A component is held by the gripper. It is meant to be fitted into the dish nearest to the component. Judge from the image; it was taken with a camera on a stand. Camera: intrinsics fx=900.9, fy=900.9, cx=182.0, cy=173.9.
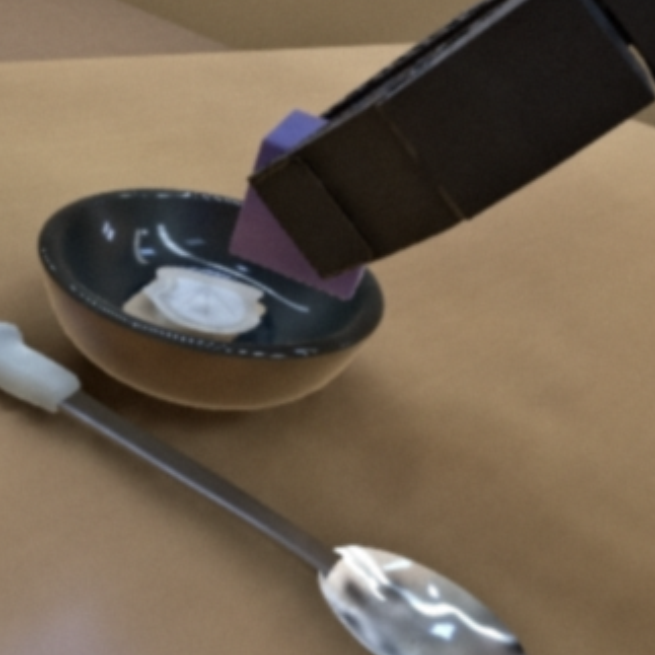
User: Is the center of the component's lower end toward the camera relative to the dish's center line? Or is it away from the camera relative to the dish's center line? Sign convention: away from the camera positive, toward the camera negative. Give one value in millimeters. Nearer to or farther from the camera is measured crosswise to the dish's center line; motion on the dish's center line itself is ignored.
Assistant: -28.4
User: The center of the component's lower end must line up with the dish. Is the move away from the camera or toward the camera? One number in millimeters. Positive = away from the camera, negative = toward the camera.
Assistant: 28.4
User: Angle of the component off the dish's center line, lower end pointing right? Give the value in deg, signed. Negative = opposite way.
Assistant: -4
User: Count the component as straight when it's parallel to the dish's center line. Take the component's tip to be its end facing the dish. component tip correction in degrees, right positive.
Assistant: 4
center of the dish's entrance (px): (212, 257)
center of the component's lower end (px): (302, 253)
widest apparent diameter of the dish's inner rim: 313 px
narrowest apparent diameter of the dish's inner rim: 138 px
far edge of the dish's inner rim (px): (231, 200)
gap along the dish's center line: 20.1 mm
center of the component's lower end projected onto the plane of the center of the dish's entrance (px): (283, 327)
